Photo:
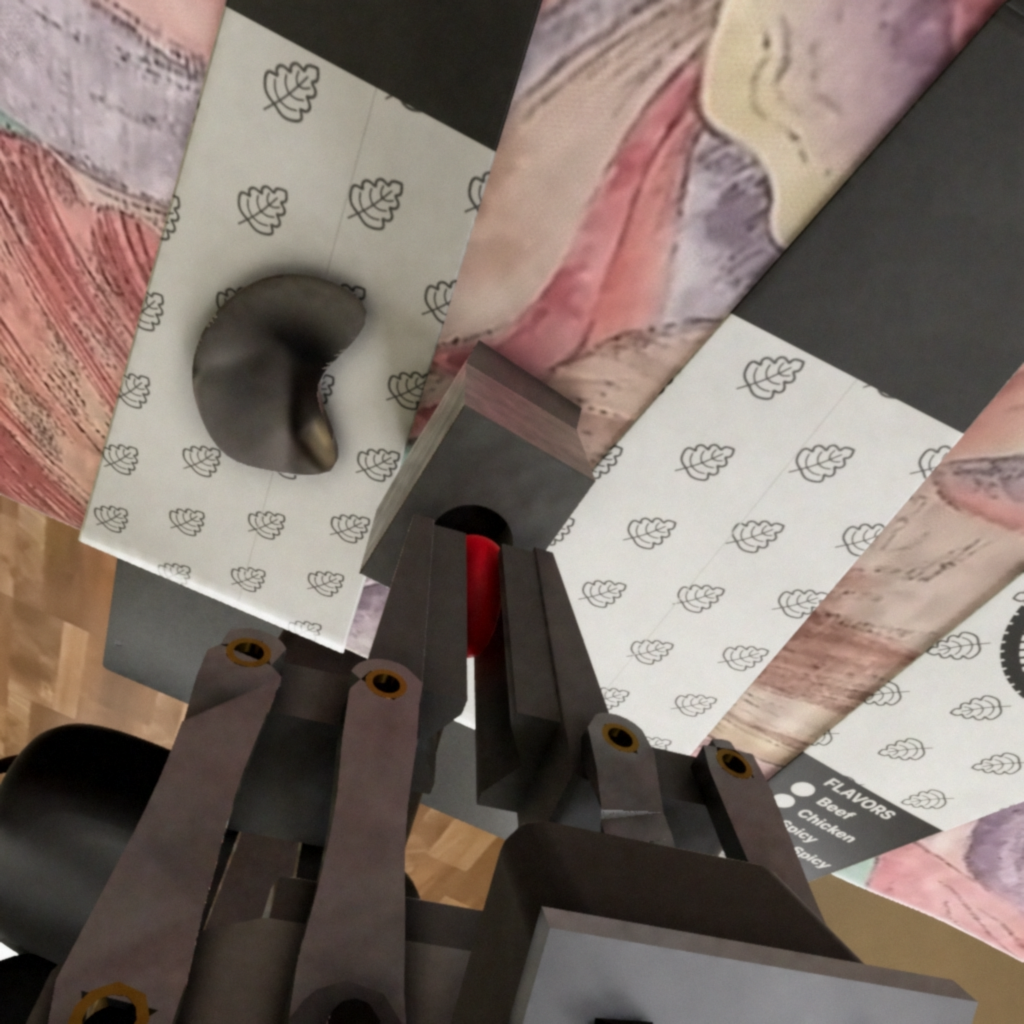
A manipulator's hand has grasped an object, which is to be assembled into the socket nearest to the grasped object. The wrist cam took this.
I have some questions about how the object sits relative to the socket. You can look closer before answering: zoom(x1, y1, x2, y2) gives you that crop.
zoom(350, 470, 580, 700)
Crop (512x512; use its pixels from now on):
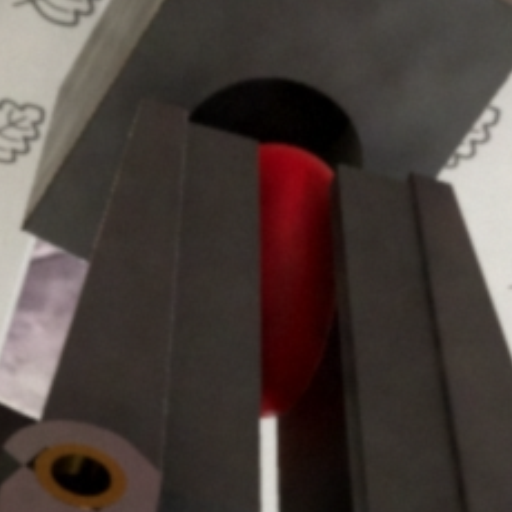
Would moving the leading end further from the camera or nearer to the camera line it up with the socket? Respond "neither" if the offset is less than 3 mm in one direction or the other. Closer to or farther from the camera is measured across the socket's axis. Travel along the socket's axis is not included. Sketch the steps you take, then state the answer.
Leading end at (272, 202), socket at (268, 163)
Gap along the axis ≈ 10.0 mm
Pushed straight in, it lands at (272, 159)
Its miss has a component of 4.6 px nearer to the camera
Scale that way ≈ 8.08 px/mm
Offset = 4.6 / 8.08 = 0.6 mm
Answer: neither
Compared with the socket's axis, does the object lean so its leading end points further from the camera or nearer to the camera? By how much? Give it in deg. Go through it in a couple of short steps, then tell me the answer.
If it were straight, the object would be seen about 28° from end-on
It's seen about 35° from end-on
Its tail end leans 35 - 28 = 7° further from the camera, so its leading end points nearer to the camera
Answer: 7° nearer
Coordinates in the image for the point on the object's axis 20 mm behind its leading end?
(267, 322)
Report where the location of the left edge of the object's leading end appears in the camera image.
(200, 201)
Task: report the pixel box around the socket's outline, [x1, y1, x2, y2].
[173, 77, 363, 246]
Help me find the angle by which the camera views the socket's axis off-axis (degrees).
27
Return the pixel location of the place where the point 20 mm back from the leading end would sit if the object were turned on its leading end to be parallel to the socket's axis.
(271, 302)
